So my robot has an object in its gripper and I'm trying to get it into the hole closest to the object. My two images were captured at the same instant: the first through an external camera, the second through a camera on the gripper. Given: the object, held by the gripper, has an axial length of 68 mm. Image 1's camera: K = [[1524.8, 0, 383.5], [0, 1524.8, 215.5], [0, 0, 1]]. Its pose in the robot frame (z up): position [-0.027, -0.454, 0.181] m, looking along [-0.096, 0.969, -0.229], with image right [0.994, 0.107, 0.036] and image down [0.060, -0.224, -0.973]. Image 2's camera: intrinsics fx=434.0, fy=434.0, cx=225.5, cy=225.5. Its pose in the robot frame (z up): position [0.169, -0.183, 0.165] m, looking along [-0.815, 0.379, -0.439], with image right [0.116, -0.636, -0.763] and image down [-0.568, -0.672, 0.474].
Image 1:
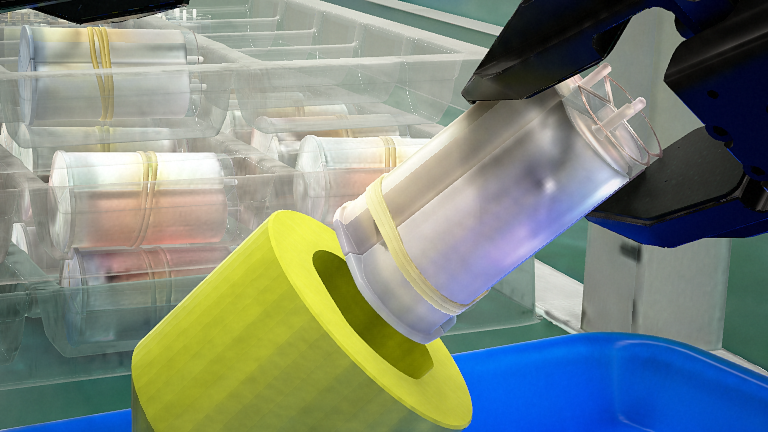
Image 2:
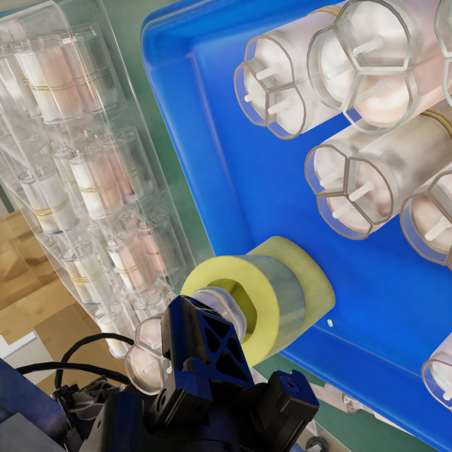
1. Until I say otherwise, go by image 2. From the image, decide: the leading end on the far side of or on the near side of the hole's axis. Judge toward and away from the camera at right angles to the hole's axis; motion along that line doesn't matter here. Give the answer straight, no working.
far side

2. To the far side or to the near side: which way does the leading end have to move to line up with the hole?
near side

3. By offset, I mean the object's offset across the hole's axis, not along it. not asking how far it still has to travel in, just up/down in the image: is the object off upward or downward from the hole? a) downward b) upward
a

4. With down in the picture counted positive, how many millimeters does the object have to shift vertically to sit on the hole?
-2.4 mm

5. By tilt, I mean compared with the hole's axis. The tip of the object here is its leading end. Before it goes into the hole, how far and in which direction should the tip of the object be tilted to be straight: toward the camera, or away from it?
8° toward the camera

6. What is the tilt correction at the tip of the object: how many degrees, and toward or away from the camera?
8° toward the camera

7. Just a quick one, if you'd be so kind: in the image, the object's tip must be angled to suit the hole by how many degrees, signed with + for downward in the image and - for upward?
+8°
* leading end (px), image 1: (393, 274)
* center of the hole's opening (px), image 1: (374, 315)
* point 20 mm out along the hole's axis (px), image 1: (437, 257)
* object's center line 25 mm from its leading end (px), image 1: (474, 210)
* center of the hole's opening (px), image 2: (225, 313)
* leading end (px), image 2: (213, 321)
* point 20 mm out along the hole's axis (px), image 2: (207, 318)
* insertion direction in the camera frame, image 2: [0.48, 0.04, 0.88]
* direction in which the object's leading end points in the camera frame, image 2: [0.31, -0.04, 0.95]
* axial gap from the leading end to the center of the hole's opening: 10.0 mm
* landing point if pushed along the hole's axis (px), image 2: (221, 318)
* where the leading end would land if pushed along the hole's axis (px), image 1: (361, 303)
